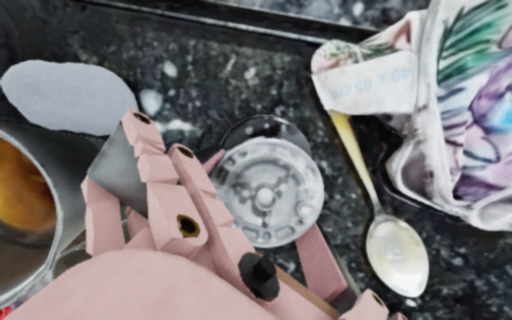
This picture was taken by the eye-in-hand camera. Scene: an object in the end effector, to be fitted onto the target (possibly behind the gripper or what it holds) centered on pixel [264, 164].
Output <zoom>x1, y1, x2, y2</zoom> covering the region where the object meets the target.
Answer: <zoom>130, 30, 400, 300</zoom>
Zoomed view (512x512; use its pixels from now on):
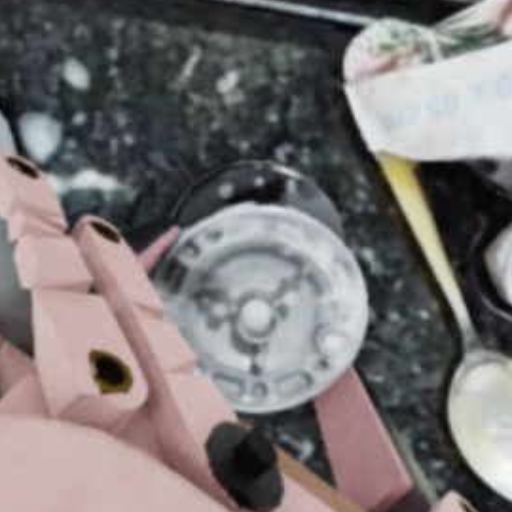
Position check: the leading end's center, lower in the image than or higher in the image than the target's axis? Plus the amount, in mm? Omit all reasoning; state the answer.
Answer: Lower, 18 mm
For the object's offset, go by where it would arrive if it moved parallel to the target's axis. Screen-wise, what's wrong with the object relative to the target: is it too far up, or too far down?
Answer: It's too far down on the screen.
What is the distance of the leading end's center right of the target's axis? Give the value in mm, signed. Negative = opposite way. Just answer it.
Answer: 1
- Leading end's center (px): [255, 303]
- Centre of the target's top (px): [254, 254]
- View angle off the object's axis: 21°
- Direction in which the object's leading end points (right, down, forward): [0.03, -0.22, 0.98]
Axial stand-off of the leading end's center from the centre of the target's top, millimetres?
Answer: Hard to tell from nearly end-on: probably 0 to 11 mm. A side view would help.
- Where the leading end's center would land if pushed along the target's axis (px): [255, 299]
